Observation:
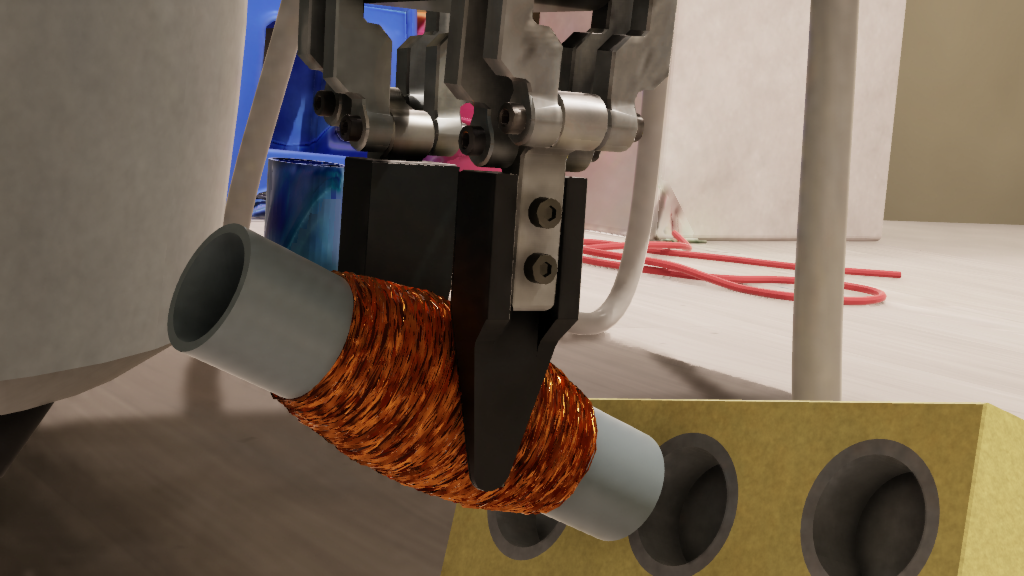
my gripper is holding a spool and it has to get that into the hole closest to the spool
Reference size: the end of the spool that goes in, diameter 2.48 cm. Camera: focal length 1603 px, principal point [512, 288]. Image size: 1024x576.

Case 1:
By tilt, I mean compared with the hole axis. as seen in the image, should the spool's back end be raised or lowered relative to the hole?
it should be lowered.

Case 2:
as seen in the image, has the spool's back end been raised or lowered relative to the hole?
it's been raised.

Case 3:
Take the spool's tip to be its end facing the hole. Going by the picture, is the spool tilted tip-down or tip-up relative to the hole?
tip-down
